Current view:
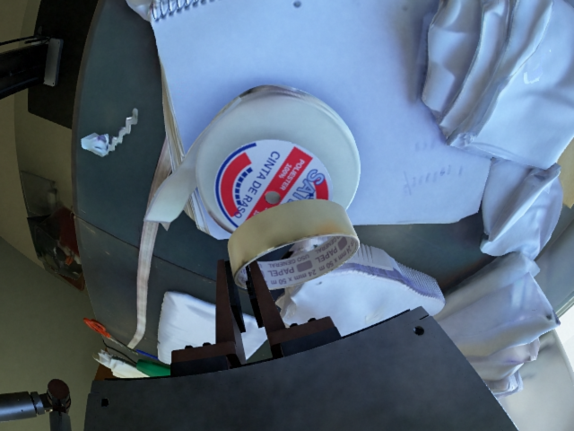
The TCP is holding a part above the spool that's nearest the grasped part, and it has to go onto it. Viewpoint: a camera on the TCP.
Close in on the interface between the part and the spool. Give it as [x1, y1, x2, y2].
[160, 90, 390, 320]
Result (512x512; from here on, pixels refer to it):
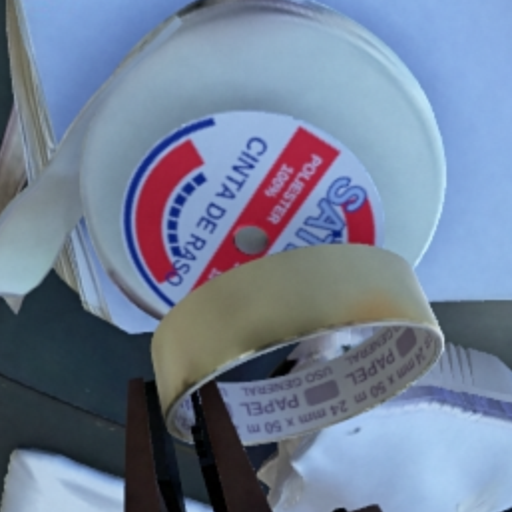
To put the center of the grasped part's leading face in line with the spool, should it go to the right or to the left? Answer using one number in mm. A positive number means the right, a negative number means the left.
-12.2
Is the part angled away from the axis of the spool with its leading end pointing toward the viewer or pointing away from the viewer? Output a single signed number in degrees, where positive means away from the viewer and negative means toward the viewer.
-20.6
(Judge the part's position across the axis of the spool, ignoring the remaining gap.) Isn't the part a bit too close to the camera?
No
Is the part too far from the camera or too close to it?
Too far from the camera, by 17.4 mm.
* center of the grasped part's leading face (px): (287, 327)
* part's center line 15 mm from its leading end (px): (301, 373)
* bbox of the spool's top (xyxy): [120, 110, 385, 341]
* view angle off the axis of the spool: 32.9°
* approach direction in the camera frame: [0.02, -0.60, 0.80]
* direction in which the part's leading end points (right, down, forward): [-0.27, -0.82, 0.51]
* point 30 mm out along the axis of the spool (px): (244, 304)
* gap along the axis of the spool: 18.0 mm
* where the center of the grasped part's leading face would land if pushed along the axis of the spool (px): (288, 289)
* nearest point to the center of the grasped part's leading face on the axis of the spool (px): (247, 276)
